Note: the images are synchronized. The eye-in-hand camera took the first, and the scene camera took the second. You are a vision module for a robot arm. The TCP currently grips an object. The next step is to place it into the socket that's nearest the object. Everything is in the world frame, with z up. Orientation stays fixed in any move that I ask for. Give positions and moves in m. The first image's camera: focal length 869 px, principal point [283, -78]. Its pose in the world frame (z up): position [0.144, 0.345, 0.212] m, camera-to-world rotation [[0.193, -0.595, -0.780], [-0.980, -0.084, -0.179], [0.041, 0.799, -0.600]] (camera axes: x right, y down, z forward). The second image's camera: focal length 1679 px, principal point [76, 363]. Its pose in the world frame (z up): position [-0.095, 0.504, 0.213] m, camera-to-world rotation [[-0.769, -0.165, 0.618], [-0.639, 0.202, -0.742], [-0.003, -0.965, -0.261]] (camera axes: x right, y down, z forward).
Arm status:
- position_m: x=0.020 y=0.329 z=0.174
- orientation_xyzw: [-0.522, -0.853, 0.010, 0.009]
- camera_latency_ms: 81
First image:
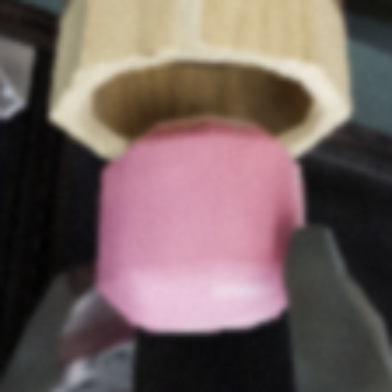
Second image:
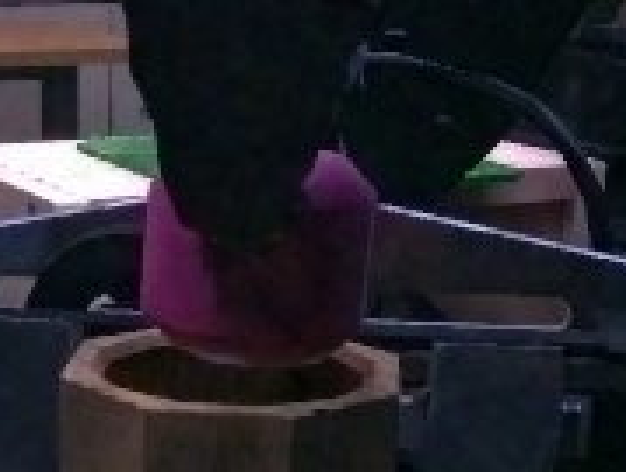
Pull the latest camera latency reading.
81 ms
